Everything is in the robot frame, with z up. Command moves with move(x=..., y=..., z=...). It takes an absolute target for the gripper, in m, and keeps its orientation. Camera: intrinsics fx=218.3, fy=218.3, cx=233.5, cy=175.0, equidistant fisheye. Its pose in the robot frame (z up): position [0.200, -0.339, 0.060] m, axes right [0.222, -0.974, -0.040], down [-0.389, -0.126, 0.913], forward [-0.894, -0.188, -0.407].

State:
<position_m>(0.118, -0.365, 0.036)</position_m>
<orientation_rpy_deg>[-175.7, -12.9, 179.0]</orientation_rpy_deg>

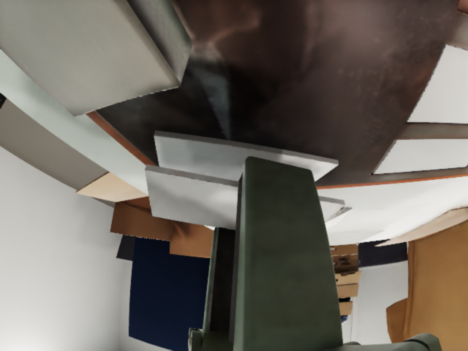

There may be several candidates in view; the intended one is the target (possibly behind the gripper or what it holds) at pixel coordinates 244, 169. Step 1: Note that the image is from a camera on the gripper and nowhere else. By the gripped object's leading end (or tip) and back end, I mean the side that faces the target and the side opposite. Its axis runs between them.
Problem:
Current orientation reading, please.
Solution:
[-175.7, -12.9, 179.0]

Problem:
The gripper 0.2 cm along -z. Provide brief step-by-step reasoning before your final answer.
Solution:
Now at (0.118, -0.365, 0.036)
Move by (0.000, 0.000, -0.002)
x: 0.118 + 0.000 = 0.118
y: -0.365 + 0.000 = -0.365
z: 0.036 - 0.002 = 0.034
=> move(x=0.118, y=-0.365, z=0.034)
